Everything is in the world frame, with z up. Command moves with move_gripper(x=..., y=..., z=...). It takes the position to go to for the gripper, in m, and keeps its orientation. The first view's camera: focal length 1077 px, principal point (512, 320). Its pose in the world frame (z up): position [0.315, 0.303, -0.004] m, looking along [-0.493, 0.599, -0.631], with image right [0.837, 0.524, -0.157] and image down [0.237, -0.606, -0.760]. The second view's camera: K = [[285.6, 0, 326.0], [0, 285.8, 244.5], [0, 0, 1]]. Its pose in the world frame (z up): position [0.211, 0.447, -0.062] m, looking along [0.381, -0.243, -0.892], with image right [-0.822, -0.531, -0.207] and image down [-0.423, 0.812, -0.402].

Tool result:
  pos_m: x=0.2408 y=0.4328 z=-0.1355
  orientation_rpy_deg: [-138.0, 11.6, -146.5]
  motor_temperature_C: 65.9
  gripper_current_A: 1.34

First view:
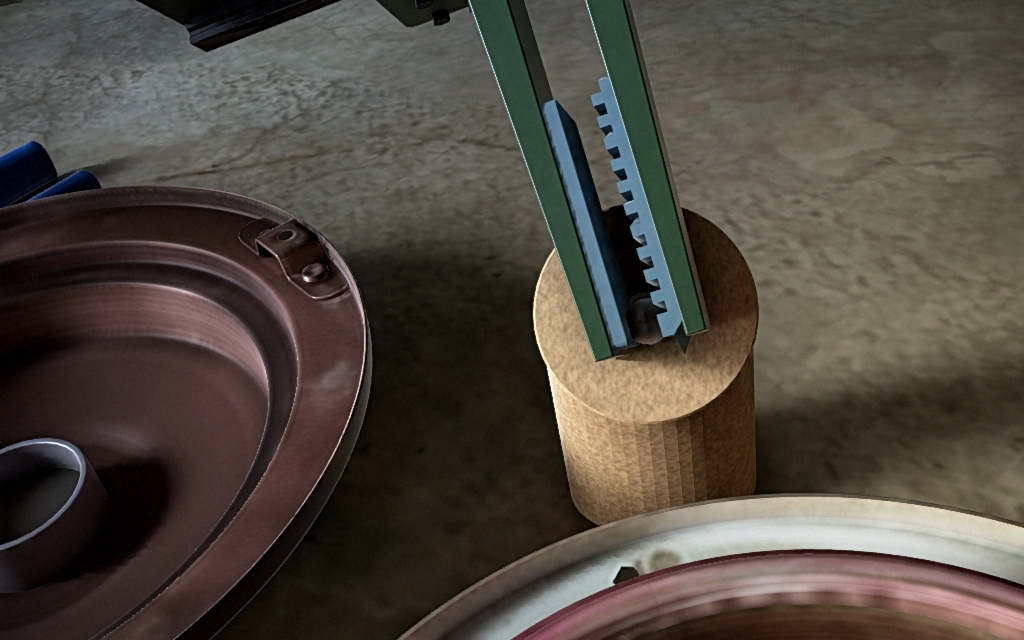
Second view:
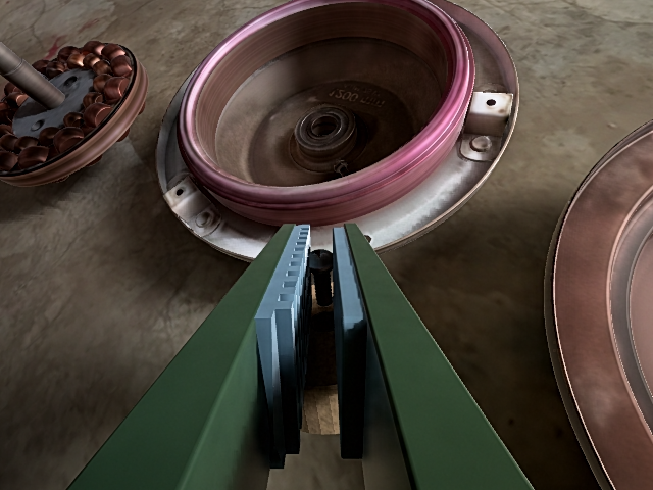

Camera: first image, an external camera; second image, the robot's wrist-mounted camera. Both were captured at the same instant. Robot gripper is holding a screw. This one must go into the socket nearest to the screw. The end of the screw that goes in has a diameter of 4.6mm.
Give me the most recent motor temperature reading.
65.9 C
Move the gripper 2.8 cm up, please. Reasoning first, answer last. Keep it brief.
Now at x=0.2408 y=0.4328 z=-0.1355
Move by x=0.0000 y=0.0000 z=0.0280
x: 0.2408 + 0.0000 = 0.2408
y: 0.4328 + 0.0000 = 0.4328
z: -0.1355 + 0.0280 = -0.1075
So: move_gripper(x=0.2408, y=0.4328, z=-0.1075)
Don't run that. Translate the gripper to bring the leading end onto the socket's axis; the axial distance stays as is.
move_gripper(x=0.2383, y=0.4352, z=-0.1323)
